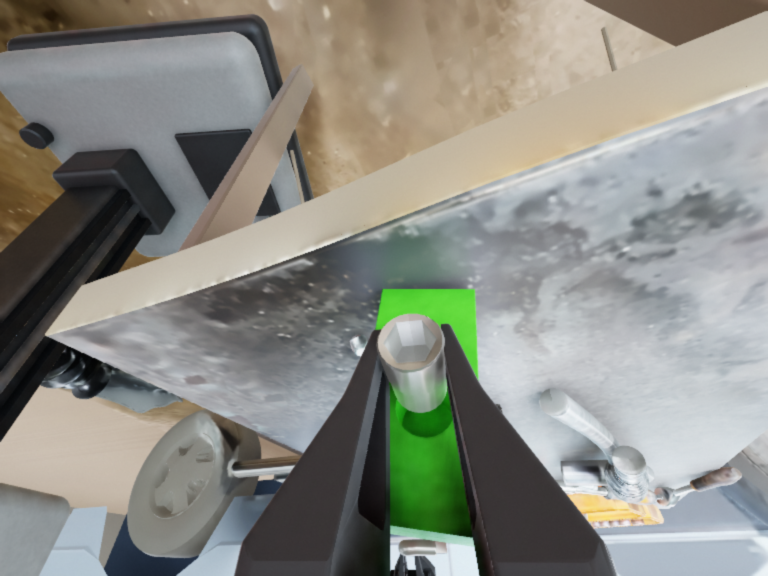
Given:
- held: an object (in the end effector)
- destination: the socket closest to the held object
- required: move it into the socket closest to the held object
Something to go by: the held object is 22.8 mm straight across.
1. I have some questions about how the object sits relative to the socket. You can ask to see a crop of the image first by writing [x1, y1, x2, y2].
[320, 310, 510, 500]
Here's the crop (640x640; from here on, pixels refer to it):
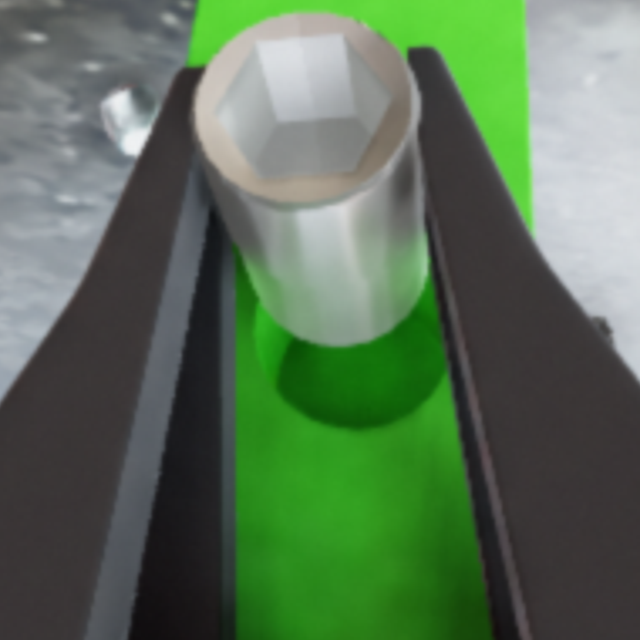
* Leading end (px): (338, 259)
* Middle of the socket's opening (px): (352, 325)
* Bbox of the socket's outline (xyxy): [254, 232, 454, 430]
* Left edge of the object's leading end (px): (251, 275)
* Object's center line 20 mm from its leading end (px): (321, 185)
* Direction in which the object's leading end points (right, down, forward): [0.18, 0.63, 0.76]
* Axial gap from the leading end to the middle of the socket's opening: 3.5 mm
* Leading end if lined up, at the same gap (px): (350, 314)
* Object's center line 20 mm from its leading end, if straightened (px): (323, 184)
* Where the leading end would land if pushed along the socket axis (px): (340, 271)

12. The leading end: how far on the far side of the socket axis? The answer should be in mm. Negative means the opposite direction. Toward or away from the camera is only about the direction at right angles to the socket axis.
7.1

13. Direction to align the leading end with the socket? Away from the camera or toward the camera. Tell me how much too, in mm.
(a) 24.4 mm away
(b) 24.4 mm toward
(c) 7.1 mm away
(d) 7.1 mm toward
d
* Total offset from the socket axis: 7.1 mm
